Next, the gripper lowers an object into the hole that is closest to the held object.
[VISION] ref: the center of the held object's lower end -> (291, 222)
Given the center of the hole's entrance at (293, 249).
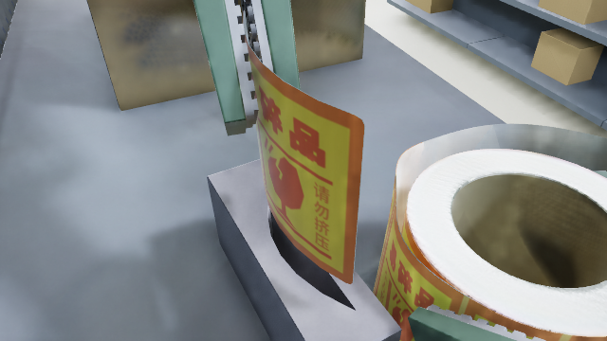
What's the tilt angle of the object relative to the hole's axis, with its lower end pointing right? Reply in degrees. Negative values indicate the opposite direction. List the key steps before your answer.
Lower end at (291, 222)
50 mm back along its center line: (278, 66)
If it were straight, that would be at (282, 56)
The difference has a component of 4.3 px left
At about 4.76 px/mm, that's 4.3 / 4.76 = 0.9 mm
Its tail end leans asin(0.9 / 50) = 1° that way, so its lower end points right
So: 1

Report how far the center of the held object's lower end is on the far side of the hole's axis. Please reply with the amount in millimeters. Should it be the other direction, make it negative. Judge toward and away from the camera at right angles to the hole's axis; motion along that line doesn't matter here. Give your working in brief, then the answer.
Lower end at (291, 222), hole at (293, 249)
Gap along the axis ≈ 12.0 mm
Pushed straight in, it lands at (292, 250)
Its miss has a component of 1.4 px closer to the camera
Scale that way ≈ 2.53 px/mm
Offset = 1.4 / 2.53 = 0.6 mm
So: -0.6

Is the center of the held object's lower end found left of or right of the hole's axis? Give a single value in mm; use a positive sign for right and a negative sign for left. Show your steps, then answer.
Lower end at (291, 222), hole at (293, 249)
Gap along the axis ≈ 12.0 mm
Pushed straight in, it lands at (292, 250)
Its miss has a component of 1.4 px left
Scale that way ≈ 3.34 px/mm
Offset = 1.4 / 3.34 = 0.4 mm
So: -0.4

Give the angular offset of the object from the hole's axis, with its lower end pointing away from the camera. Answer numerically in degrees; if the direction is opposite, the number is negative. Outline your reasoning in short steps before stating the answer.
If it were straight, the object would be seen about 45° from end-on
It's seen about 40° from end-on
Its tail end leans 45 - 40 = 5° closer to the camera, so its lower end points farther from the camera
So: 5

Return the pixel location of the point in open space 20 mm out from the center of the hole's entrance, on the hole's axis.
(291, 199)

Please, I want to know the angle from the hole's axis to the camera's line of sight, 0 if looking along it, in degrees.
42 degrees
